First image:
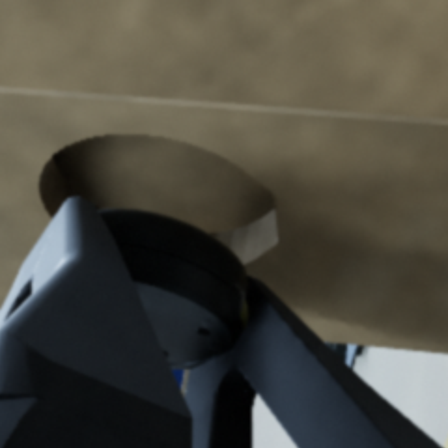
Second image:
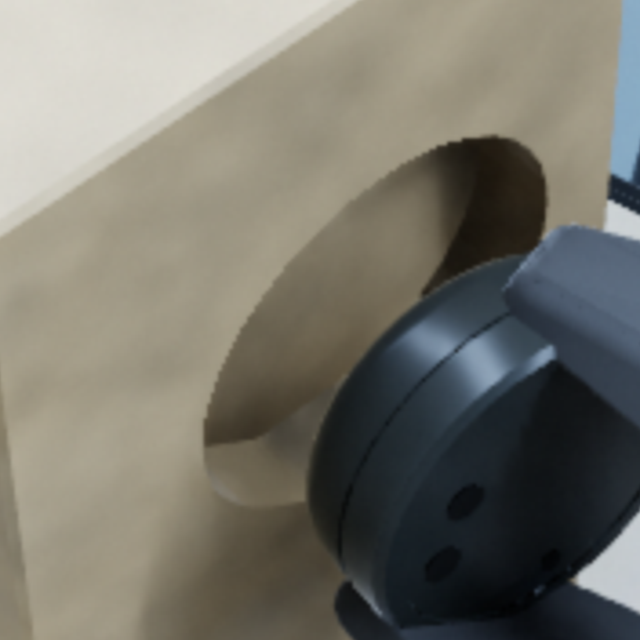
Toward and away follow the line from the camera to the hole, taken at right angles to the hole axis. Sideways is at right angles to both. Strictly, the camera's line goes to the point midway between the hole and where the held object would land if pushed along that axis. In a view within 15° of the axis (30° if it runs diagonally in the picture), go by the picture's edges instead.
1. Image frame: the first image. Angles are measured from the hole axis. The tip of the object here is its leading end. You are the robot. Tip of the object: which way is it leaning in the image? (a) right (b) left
a
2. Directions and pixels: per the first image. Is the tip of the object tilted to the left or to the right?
The tip is tilted to the right.
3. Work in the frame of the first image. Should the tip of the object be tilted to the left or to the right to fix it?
The tip should be tilted to the left.
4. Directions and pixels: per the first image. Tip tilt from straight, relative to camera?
6° toward the camera.
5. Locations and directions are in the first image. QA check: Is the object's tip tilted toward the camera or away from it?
The tip is tilted 6° toward the camera.
